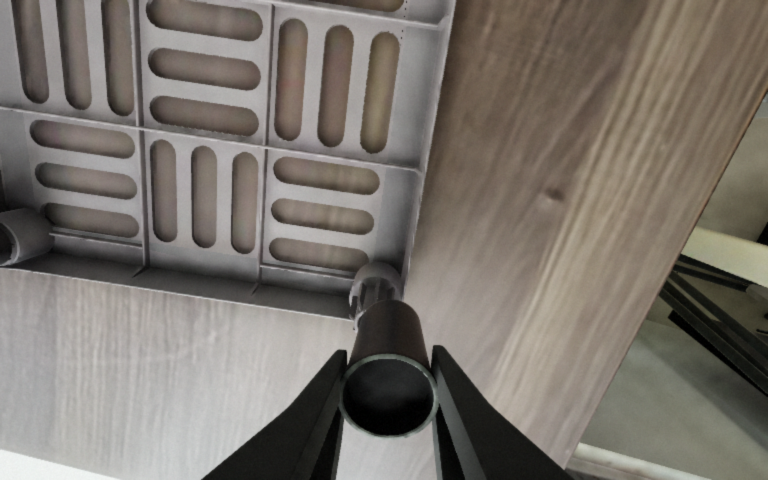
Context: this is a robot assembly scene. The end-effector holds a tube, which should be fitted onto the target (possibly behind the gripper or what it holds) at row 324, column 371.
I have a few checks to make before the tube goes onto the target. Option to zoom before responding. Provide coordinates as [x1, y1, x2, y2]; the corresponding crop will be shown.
[290, 280, 440, 430]
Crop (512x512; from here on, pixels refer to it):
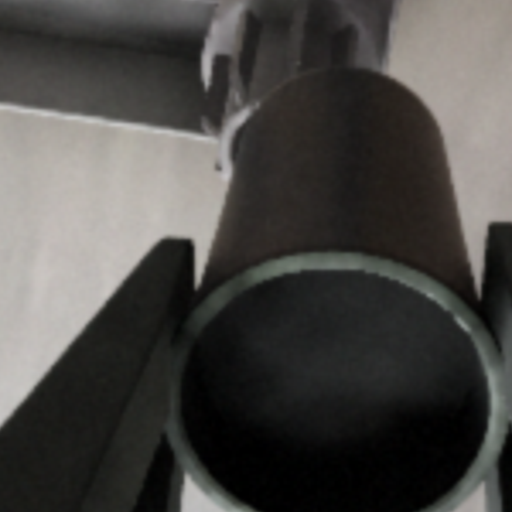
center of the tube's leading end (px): (342, 153)

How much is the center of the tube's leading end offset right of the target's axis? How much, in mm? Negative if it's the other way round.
7.3

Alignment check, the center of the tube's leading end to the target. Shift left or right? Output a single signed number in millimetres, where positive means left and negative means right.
7.3
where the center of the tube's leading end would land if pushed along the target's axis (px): (343, 132)

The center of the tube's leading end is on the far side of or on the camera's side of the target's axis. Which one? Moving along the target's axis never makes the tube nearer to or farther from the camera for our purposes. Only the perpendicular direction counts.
camera's side

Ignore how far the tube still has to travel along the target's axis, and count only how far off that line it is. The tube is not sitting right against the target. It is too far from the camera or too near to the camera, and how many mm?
Too near to the camera, by 3.4 mm.
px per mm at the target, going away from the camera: 7.8
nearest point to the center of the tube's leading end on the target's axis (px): (274, 174)
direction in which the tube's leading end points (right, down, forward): [0.03, -0.27, 0.96]
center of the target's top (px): (277, 152)
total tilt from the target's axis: 1 deg
